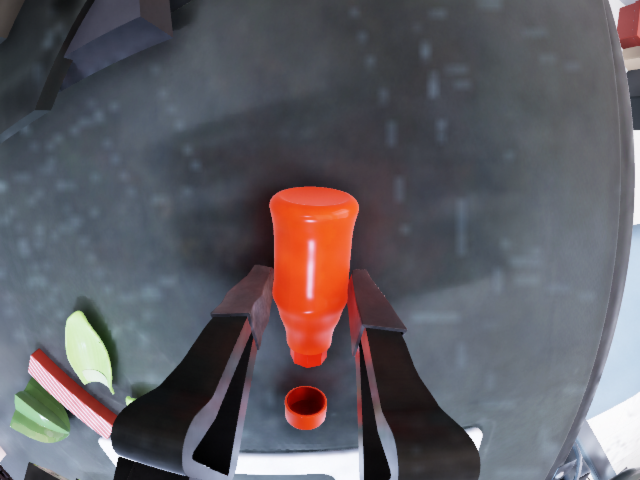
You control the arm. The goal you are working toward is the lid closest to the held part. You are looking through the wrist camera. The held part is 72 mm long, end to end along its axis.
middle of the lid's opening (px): (305, 400)
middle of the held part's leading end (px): (308, 355)
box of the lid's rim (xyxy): [288, 387, 323, 414]
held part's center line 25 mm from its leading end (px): (310, 309)
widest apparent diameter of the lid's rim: 36 px
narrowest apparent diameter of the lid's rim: 27 px
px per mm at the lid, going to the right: 2.1
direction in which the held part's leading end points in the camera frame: [-0.05, 0.92, 0.39]
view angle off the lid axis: 39°
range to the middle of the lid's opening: 16.3 cm
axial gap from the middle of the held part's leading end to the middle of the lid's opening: 26 mm
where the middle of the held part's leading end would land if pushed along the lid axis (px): (306, 393)
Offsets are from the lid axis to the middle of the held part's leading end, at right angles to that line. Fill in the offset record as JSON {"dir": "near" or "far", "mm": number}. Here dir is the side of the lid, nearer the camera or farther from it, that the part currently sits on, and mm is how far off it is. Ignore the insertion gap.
{"dir": "far", "mm": 5}
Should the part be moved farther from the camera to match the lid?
No
